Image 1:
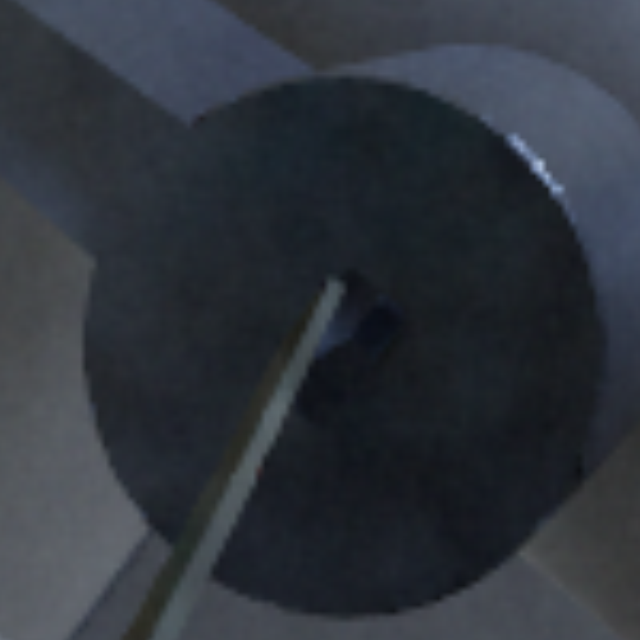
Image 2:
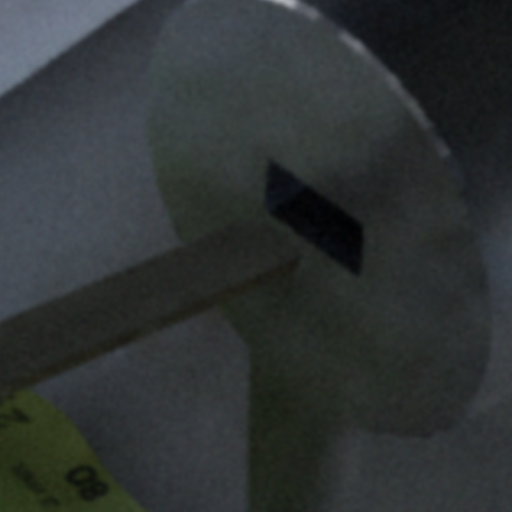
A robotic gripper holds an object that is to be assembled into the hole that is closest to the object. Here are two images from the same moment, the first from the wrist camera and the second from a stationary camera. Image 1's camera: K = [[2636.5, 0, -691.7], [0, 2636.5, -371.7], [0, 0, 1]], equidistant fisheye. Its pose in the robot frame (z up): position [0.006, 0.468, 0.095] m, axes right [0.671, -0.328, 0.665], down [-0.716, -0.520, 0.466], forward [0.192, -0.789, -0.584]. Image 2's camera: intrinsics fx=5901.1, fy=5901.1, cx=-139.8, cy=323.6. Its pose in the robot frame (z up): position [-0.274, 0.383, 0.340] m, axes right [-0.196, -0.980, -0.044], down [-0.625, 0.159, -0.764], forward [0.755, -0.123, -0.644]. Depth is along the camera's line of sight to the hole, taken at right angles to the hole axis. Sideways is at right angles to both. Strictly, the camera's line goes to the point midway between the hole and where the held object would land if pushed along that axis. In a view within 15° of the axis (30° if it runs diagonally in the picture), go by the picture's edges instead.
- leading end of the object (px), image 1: (315, 310)
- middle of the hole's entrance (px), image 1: (335, 350)
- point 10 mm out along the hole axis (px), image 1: (291, 374)
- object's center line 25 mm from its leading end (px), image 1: (256, 430)
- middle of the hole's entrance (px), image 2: (314, 217)
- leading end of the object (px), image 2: (280, 240)
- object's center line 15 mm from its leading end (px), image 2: (137, 301)
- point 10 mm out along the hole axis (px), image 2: (214, 278)
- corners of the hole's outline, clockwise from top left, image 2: (267, 156), (364, 225), (360, 278), (264, 209)
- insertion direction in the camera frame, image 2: [0.75, -0.45, 0.48]
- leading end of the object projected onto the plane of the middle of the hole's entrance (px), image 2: (295, 230)
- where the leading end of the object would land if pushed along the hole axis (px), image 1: (322, 306)
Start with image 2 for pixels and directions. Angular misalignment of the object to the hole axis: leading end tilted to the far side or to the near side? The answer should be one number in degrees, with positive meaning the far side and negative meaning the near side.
10.2
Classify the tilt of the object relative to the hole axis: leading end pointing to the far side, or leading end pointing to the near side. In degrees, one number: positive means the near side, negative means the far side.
-10.2
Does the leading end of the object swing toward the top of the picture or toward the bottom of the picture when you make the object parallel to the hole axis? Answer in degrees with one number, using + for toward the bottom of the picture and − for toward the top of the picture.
-6.2
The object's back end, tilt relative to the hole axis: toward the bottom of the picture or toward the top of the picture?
up
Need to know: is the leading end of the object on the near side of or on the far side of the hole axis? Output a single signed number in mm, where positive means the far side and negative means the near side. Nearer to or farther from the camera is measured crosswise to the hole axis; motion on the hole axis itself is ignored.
3.0
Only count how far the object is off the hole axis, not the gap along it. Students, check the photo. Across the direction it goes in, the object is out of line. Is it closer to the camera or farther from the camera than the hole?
Farther
